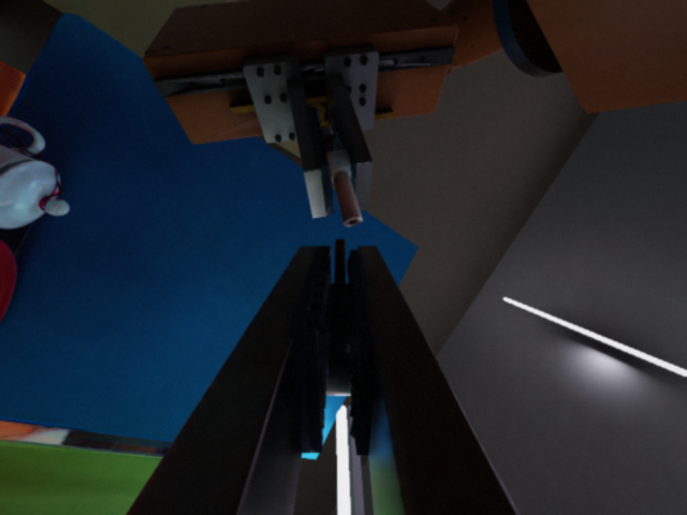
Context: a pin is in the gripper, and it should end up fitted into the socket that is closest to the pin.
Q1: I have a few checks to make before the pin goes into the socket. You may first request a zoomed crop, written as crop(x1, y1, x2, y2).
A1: crop(270, 180, 420, 330)
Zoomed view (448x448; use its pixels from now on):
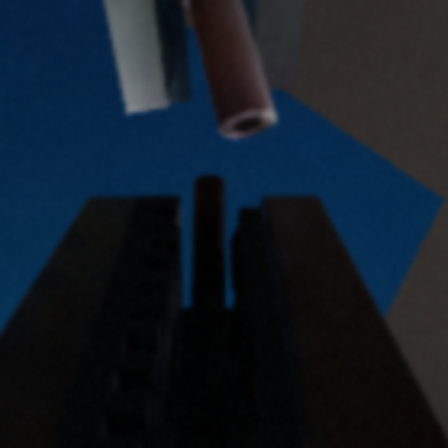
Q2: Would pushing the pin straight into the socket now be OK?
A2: Not yet. Swing the pin's tail end 11° right and 3° away from the camera, pivoting on its leading end. Move the pin 5.2 mm right and 1.0 mm away from the camera. Then slide it straight in.
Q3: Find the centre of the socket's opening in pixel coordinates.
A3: (247, 123)
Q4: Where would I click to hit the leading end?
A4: (209, 178)
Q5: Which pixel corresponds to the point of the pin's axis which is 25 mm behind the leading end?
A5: (207, 421)
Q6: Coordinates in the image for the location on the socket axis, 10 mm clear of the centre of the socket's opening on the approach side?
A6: (266, 206)
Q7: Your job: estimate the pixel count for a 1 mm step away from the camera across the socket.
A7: 4.2
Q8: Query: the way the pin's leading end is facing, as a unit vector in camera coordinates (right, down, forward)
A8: [0.00, -0.93, 0.37]
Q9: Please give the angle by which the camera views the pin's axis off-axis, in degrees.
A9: 64°
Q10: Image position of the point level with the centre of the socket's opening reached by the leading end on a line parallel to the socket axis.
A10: (199, 129)
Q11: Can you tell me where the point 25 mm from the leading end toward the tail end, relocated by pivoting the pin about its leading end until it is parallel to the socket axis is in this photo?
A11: (257, 417)
